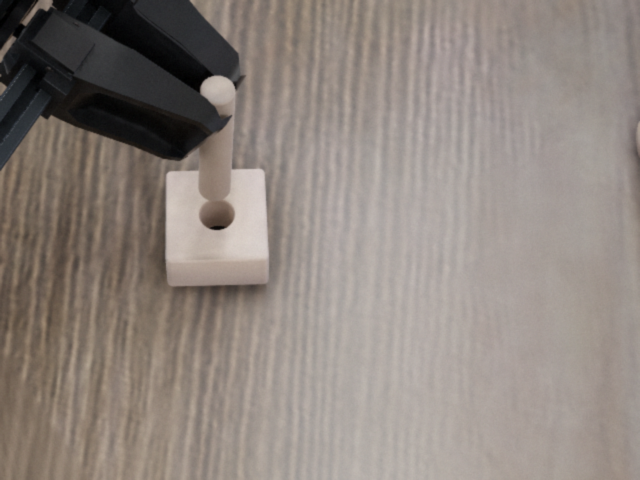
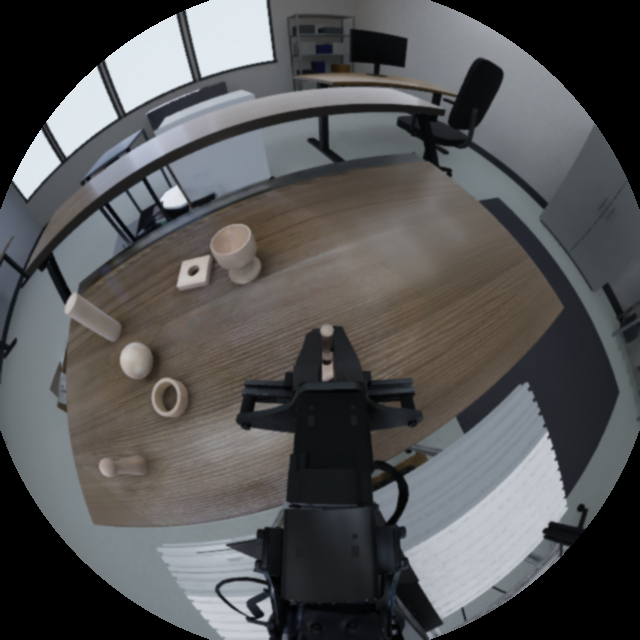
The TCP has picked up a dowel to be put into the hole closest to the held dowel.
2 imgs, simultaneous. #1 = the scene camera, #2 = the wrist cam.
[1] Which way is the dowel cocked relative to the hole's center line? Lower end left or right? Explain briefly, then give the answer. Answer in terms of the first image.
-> Lower end at [214, 187]
30 mm back along its center line: [218, 130]
If it were straight, that would be at [211, 127]
The difference has a component of 6.0 px right
At about 3.83 px/mm, that's 6.0 / 3.83 = 1.6 mm
Its top leans asin(1.6 / 30) = 3° that way, so its lower end points left
Answer: Left
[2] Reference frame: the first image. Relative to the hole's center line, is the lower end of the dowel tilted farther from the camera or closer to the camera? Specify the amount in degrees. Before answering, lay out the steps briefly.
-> If it were straight, the dowel would be seen about 32° from end-on
It's seen about 30° from end-on
Its top leans 32 - 30 = 2° closer to the camera, so its lower end points farther from the camera
Answer: Farther, 2°
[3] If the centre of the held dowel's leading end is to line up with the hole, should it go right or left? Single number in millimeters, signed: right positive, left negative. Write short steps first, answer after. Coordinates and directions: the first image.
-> Lower end at [214, 187], hole at [216, 213]
Gap along the axis ≈ 14.6 mm
Pushed straight in, it lands at [215, 214]
Its miss has a component of 1.5 px left
Scale that way ≈ 3.54 px/mm
Offset = 1.5 / 3.54 = 0.4 mm
Answer: 0.4
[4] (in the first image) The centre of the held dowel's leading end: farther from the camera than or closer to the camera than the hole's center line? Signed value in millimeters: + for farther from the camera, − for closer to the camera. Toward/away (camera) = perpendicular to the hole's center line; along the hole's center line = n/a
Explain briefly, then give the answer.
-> The first image: lower end at [214, 187], hole at [216, 213]
The second image: lower end at [327, 355], hole at [326, 359]
Let g be the gap along the axis, d the offset away from the first image's camera, and s the offset to the right in the first image
s ≈ -0.4 mm
In the first image it looks 7.3 mm out along the axis: 0.51 g + 0.86 d = 7.3
In the second image it looks 3.5 mm out along the axis: 0.26 g - 0.48 d + 0.84 s = 3.5
Solving: g = 14.5 mm, d = -0.1 mm
Answer: -0.1
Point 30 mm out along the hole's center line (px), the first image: [214, 156]
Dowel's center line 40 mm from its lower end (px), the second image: [326, 335]
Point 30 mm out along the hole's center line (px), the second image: [326, 349]
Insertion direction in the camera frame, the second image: [0.03, 0.42, 0.91]
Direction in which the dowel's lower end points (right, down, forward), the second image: [0.04, 0.47, 0.88]
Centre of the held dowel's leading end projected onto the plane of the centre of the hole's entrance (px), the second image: [327, 360]
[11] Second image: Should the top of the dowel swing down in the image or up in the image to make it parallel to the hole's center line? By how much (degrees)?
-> Down, 3°
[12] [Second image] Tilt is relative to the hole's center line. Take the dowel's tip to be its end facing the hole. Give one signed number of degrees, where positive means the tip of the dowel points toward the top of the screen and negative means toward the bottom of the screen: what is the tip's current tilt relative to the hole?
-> -3
